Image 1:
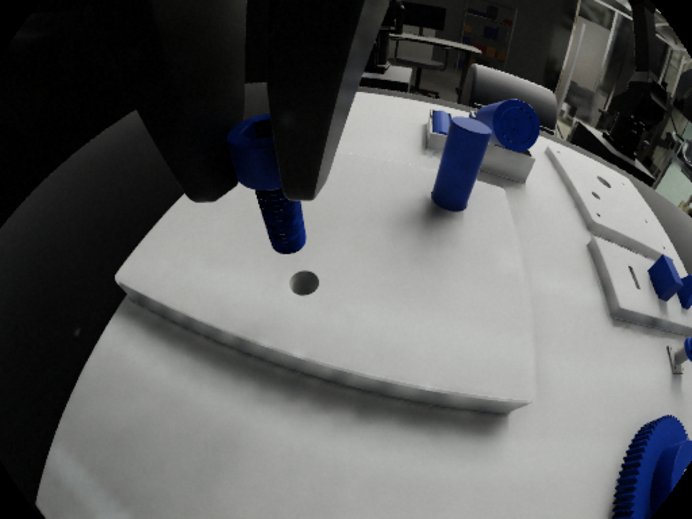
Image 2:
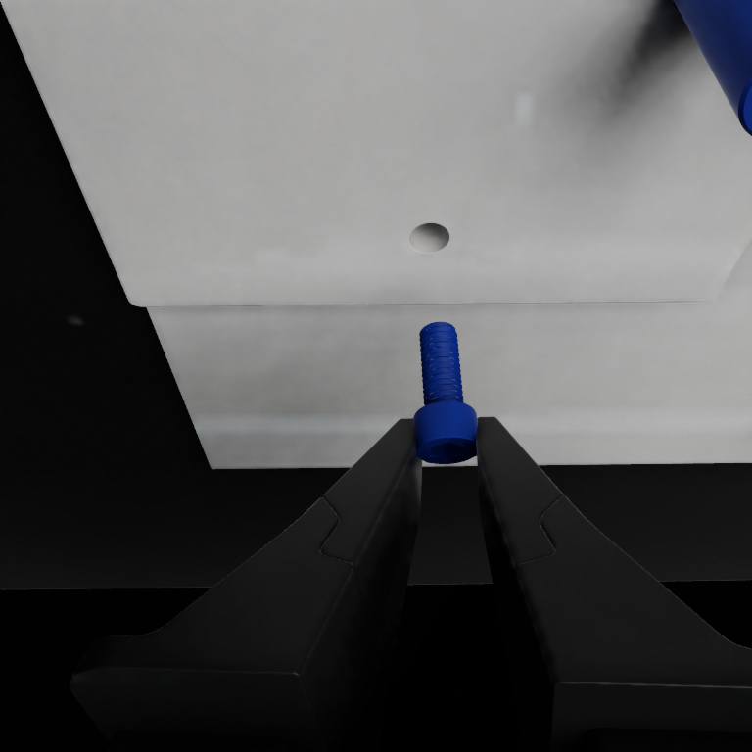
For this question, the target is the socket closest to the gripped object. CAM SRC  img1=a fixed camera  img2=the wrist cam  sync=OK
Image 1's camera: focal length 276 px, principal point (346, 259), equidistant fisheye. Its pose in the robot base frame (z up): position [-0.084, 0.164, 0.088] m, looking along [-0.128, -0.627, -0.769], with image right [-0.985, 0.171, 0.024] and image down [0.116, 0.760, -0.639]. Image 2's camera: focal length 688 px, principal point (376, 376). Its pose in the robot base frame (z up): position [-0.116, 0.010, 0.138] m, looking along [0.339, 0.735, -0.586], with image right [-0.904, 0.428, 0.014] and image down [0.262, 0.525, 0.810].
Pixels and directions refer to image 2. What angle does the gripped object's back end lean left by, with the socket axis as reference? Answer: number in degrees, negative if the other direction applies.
0.3
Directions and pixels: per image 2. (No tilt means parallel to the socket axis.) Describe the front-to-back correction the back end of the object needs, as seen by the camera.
Leaning toward the camera
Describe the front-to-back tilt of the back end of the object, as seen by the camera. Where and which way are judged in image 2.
Leaning away from the camera
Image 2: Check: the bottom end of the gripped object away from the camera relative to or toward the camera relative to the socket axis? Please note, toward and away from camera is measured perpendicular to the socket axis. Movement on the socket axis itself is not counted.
away
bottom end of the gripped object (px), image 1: (289, 241)
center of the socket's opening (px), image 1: (303, 282)
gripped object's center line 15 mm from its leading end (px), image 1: (277, 190)
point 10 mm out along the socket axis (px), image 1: (300, 261)
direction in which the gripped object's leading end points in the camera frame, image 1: [-0.01, 0.58, 0.82]
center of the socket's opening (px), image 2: (429, 238)
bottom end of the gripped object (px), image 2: (438, 332)
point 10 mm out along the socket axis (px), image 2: (432, 270)
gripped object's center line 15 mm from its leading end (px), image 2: (442, 393)
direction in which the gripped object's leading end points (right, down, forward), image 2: [-0.02, -0.85, 0.52]
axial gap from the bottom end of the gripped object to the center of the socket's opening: 23.7 mm
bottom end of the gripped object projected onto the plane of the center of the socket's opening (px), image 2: (431, 255)
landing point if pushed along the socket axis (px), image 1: (300, 297)
